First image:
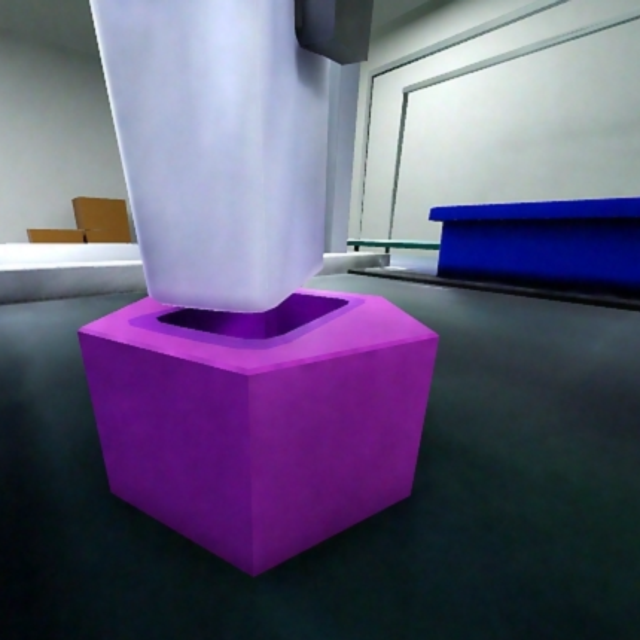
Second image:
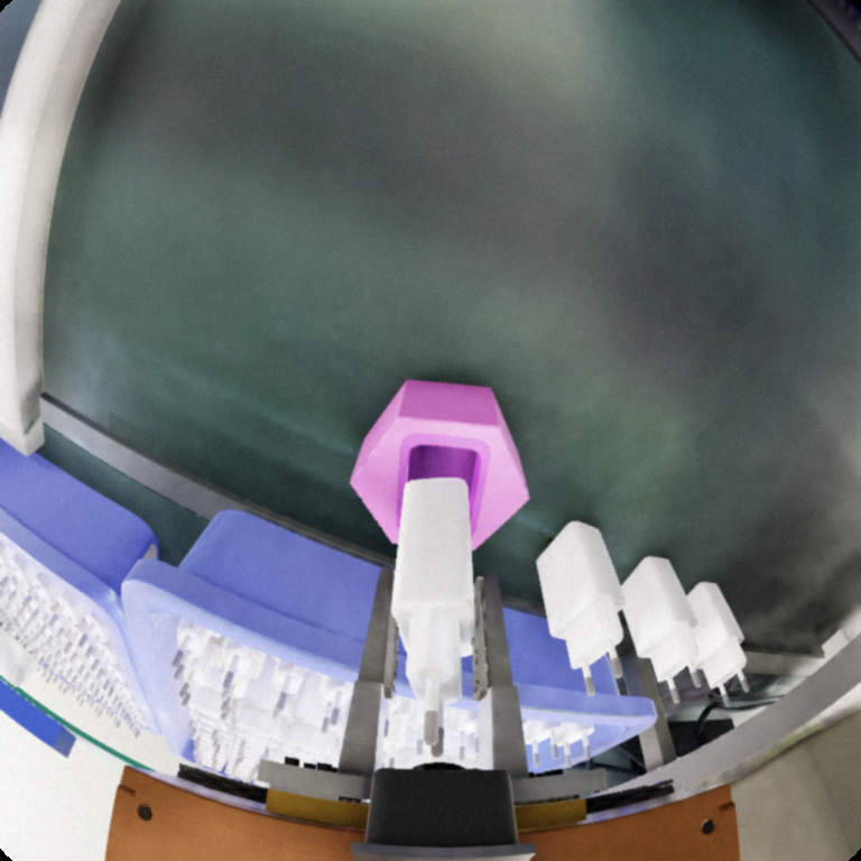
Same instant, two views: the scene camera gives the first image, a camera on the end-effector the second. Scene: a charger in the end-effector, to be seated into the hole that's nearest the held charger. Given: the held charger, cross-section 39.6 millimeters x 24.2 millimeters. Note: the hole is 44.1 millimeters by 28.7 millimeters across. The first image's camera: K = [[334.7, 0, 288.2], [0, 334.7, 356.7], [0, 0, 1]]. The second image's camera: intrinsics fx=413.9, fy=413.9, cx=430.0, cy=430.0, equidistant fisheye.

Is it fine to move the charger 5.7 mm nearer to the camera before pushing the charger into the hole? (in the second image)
Not yet. Swing the charger's rear end 6° nearer to the camera, pivoting on its leading end. Roll it 11° clockwise, as seen from its rear end. Then make that move, and slide it straight in.

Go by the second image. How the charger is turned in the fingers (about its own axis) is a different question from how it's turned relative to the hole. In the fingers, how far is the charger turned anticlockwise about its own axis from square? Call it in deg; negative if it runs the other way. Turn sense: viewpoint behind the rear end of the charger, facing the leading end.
8

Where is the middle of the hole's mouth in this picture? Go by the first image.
[265, 308]

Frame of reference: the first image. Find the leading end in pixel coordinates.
[250, 283]

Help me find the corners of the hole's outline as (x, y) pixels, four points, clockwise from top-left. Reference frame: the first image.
[142, 319], [265, 289], [356, 300], [264, 343]

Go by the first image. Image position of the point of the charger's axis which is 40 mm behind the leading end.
[235, 31]

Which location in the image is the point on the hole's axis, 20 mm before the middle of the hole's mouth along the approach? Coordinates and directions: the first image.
[264, 214]

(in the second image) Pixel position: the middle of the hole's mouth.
[440, 492]

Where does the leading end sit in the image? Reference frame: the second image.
[439, 513]

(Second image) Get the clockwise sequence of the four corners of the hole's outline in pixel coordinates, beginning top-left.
[408, 442], [483, 449], [467, 534], [402, 528]

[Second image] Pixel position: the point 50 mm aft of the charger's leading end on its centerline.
[437, 622]

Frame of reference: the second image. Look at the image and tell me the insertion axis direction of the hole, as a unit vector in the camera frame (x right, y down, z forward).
[0.04, -0.48, 0.87]

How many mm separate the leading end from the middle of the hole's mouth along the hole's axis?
6.4 mm

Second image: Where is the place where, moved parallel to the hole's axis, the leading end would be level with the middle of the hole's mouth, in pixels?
[439, 503]

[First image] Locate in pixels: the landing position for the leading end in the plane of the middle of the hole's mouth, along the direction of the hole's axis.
[251, 313]

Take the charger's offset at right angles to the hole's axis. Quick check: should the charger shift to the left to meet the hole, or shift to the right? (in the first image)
It should shift to the right.

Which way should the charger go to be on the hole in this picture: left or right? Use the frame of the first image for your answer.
right

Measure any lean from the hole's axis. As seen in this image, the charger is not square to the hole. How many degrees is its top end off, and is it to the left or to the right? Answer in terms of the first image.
2 degrees, to the left

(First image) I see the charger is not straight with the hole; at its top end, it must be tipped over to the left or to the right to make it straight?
It must be tipped to the right.
